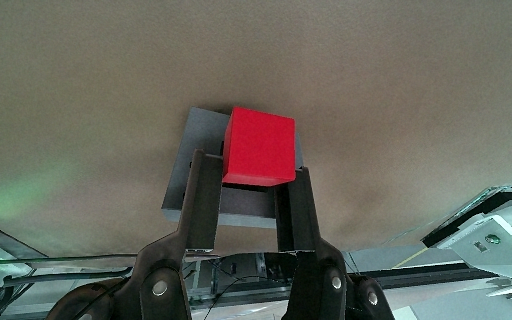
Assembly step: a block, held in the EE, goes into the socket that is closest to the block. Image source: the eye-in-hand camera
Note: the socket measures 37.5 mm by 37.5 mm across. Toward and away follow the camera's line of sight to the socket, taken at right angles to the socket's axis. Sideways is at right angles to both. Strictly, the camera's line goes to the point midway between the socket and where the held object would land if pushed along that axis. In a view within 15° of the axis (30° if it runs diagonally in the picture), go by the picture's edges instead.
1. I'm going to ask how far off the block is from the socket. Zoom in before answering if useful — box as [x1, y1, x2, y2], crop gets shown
[180, 70, 320, 210]
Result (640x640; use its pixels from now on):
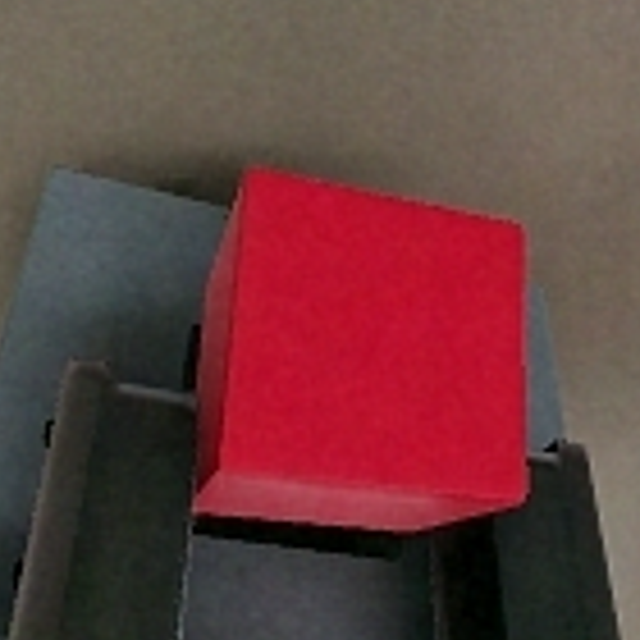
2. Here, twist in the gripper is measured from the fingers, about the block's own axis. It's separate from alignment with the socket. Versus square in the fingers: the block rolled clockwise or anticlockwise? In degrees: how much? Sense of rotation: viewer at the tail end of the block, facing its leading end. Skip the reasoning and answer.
1.7° anticlockwise
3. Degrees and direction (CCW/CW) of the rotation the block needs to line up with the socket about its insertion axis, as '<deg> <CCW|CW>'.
2.4 CW
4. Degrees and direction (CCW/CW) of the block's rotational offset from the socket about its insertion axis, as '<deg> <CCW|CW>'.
2.4 CCW
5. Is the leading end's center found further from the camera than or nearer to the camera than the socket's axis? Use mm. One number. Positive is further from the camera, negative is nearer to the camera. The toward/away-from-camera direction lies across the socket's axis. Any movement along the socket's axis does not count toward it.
-0.5
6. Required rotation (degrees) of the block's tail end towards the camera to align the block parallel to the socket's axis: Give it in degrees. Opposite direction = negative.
-14.7
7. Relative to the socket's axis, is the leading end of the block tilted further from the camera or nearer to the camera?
further
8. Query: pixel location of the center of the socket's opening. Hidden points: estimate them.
[292, 438]
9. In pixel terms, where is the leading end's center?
[310, 408]
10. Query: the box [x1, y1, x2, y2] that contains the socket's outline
[161, 322, 402, 562]
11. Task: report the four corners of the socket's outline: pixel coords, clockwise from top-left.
[190, 322], [396, 364], [402, 562], [161, 530]
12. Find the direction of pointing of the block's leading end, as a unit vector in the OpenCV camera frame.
[-0.29, 0.24, 0.93]
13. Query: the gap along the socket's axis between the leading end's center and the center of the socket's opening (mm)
10.7
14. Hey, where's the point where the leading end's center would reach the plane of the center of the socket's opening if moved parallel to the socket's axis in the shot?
[291, 440]
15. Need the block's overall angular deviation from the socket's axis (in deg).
15.7
